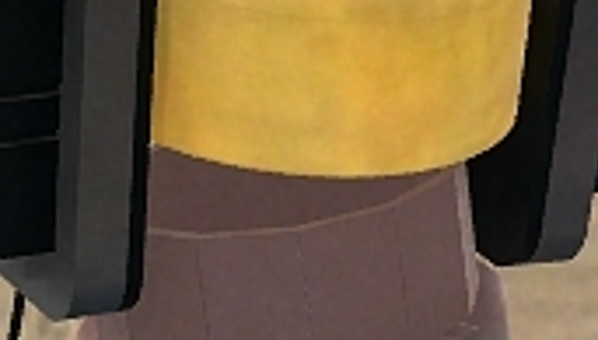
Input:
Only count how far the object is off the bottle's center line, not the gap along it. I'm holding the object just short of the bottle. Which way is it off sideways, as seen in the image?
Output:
Right.

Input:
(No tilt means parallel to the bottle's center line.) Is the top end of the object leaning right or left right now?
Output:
Right

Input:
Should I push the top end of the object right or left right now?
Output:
Left

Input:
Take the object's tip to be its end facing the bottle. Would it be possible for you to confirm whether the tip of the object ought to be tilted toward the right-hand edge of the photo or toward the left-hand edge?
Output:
It ought to be tilted toward the right-hand edge.

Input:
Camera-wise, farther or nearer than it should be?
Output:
Farther

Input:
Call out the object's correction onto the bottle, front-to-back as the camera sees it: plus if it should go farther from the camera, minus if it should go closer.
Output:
-2 mm

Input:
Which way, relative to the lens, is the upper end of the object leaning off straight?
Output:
Toward the lens

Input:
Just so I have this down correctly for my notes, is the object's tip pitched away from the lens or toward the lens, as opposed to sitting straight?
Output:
Away
